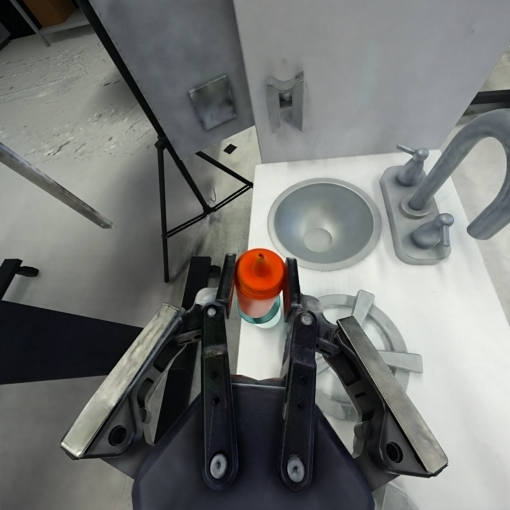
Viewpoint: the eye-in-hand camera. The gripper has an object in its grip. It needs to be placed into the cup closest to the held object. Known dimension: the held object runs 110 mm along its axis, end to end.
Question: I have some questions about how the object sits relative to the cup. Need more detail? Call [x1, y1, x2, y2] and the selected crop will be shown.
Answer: [170, 240, 290, 360]
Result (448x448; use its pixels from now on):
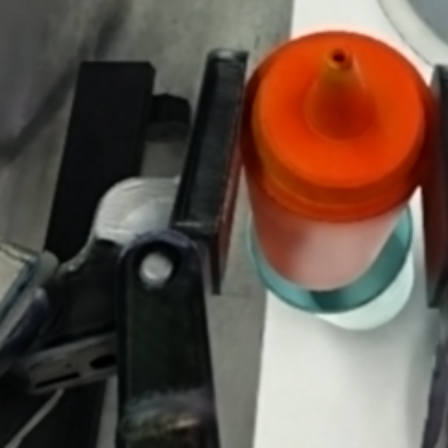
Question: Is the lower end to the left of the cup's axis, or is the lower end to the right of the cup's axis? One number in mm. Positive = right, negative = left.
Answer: -1
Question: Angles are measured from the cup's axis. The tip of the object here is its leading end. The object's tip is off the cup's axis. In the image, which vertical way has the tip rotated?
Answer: Up
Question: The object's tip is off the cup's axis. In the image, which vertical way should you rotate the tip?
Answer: Down
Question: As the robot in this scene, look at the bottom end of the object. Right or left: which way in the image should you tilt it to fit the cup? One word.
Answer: right
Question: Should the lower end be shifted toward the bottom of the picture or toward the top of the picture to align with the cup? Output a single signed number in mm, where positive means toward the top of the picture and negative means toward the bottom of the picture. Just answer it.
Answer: 2
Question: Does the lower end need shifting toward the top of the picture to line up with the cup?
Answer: Yes
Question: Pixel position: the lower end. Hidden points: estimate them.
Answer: [319, 224]
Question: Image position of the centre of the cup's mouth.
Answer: [328, 226]
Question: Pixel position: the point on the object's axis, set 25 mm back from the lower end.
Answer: [323, 202]
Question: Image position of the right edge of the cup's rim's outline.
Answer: [409, 223]
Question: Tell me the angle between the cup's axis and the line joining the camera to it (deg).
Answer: 16
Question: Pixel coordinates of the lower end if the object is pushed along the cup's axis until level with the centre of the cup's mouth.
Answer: [326, 235]
